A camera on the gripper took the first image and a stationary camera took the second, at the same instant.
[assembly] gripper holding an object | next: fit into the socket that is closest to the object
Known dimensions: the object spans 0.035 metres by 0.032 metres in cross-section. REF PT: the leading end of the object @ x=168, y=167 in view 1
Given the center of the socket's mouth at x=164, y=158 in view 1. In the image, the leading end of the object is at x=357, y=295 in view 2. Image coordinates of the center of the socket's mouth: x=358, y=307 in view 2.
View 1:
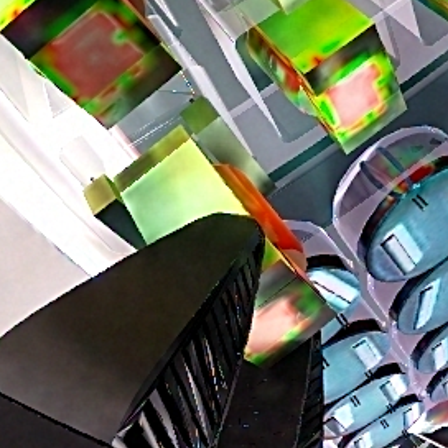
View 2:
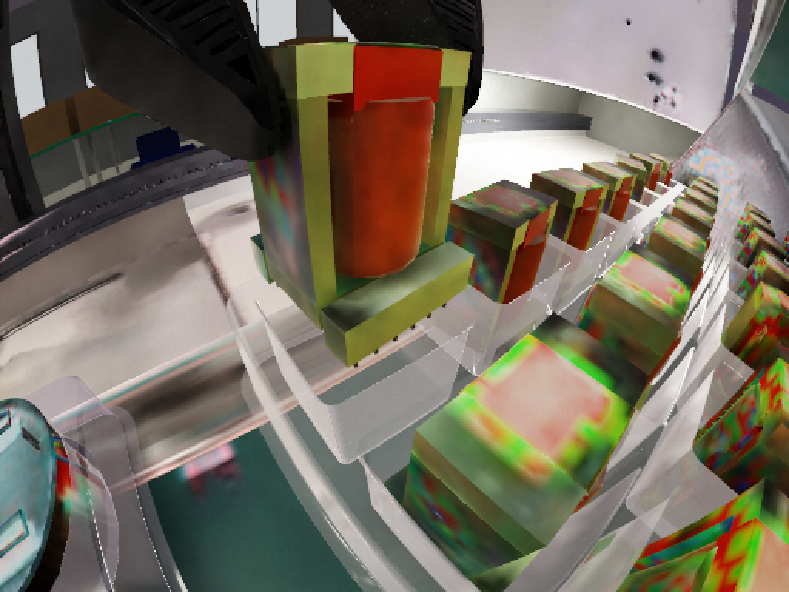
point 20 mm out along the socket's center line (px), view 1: x=192, y=211
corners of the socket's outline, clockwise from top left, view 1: x=53, y=151, x=200, y=60, x=259, y=162, x=133, y=240
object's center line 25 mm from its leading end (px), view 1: x=212, y=233
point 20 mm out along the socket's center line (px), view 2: x=354, y=230
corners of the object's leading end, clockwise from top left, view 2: x=276, y=285, x=360, y=246, x=446, y=306, x=355, y=368
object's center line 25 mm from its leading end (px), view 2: x=356, y=194
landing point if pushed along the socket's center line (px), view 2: x=358, y=307
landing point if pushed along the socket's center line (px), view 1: x=164, y=158
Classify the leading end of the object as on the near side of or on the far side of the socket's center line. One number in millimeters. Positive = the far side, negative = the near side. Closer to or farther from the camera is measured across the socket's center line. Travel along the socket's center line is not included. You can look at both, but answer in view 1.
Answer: 0.0
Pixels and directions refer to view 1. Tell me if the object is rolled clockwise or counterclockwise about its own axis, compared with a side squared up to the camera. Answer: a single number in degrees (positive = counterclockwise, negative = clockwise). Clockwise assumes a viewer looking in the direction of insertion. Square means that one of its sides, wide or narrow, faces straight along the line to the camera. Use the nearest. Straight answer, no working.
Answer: +8
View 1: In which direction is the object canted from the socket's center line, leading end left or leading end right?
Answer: left
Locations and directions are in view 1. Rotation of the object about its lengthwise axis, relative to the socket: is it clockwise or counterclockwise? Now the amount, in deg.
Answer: 6° counterclockwise
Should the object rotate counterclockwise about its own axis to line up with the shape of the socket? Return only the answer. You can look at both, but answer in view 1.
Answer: no
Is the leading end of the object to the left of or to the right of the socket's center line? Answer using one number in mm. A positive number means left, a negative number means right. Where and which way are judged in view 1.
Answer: 0.0
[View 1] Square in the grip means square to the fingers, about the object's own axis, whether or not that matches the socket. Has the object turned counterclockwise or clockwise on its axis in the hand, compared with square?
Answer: counterclockwise
